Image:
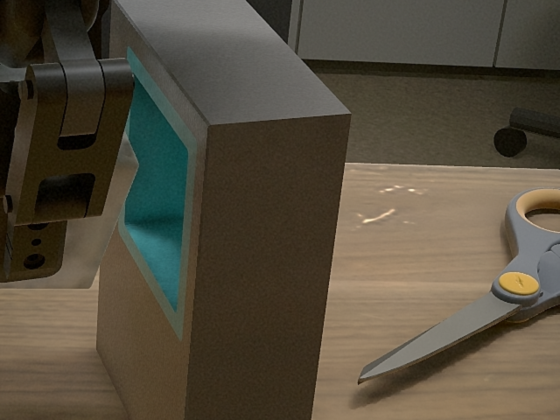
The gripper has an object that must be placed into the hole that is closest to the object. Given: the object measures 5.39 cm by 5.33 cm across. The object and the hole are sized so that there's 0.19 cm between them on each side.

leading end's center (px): [92, 172]
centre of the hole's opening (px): [153, 190]
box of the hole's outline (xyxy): [124, 70, 188, 314]
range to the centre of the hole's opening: 47.6 cm
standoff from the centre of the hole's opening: 16.4 mm
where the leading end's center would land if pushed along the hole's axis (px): [142, 167]

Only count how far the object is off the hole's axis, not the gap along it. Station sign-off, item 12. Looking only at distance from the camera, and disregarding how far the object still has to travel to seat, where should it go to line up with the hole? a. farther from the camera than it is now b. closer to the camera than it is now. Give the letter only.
b

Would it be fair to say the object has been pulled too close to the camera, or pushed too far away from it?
pushed

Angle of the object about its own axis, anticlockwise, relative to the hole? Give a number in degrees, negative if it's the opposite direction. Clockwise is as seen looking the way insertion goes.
-14

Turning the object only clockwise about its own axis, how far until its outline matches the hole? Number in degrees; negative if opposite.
-14

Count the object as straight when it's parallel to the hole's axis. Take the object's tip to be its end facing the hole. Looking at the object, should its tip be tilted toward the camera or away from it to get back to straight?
toward

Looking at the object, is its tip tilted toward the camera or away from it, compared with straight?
away

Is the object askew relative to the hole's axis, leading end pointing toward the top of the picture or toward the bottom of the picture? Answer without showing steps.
down
